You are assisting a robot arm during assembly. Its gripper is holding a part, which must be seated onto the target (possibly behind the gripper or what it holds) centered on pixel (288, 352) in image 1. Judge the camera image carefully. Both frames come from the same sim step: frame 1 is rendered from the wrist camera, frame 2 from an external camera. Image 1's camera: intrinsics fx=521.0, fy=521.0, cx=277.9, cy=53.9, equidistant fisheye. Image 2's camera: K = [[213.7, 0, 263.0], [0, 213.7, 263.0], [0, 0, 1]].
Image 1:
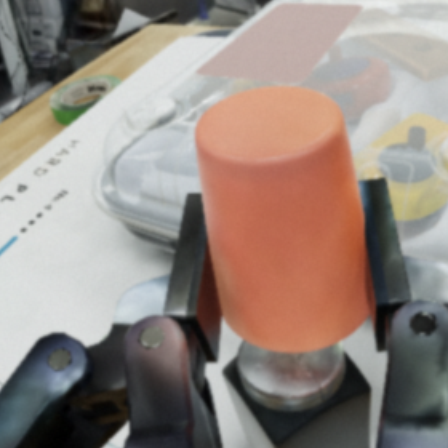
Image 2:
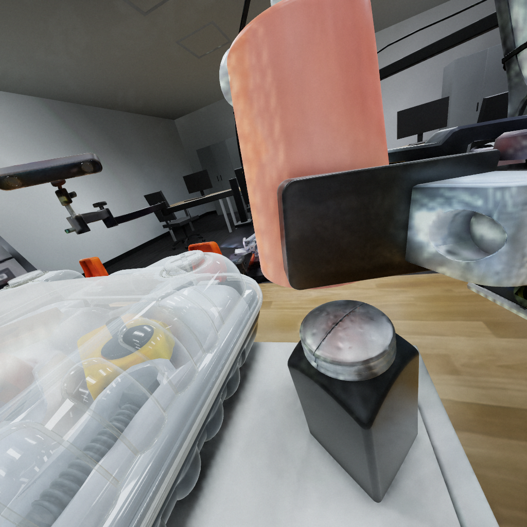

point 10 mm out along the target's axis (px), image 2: (343, 295)
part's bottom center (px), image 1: (296, 290)
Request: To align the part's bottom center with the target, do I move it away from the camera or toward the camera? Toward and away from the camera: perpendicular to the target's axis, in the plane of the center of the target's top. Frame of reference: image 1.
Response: toward
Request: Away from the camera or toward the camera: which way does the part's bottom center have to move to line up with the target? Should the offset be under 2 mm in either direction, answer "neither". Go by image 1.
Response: toward
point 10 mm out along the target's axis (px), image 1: (285, 332)
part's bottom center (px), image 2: (323, 254)
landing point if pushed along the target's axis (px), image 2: (332, 313)
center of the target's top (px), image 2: (346, 319)
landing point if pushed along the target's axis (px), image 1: (303, 342)
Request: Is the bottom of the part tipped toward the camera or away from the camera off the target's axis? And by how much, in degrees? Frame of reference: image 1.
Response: 0 deg
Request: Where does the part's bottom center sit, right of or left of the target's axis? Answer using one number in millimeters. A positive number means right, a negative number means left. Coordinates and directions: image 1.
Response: 4.7
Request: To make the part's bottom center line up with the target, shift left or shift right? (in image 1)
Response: left
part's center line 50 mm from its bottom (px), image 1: (268, 126)
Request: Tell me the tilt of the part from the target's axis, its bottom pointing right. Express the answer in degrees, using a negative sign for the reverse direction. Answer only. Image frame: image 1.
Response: 1
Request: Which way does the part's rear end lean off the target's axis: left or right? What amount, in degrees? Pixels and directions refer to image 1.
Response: left, 1 deg
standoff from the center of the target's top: 23.9 mm
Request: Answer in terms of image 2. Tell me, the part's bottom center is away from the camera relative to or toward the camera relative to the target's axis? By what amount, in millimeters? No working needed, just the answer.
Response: away, 3.2 mm
